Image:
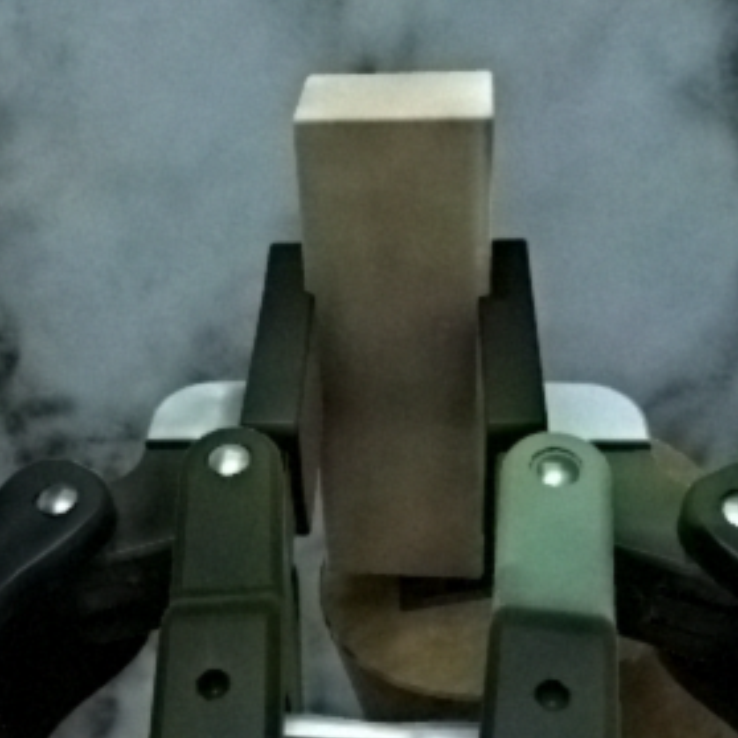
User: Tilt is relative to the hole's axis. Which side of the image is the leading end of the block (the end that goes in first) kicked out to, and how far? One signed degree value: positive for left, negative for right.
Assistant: 14°
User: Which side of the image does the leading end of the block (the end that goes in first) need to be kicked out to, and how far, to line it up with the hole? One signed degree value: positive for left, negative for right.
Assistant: -14°
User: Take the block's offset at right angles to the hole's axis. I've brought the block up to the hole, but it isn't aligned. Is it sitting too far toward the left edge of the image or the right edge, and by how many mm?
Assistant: The left edge, 16.2 mm
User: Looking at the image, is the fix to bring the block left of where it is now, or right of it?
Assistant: The fix is to bring it right.
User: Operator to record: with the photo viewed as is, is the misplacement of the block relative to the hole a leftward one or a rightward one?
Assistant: Leftward
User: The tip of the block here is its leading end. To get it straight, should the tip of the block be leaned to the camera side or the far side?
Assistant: Lean it 6° to the camera side.
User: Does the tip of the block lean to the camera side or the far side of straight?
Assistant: It leans to the far side, by 6°.
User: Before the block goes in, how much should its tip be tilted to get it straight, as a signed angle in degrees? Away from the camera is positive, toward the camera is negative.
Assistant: -6°
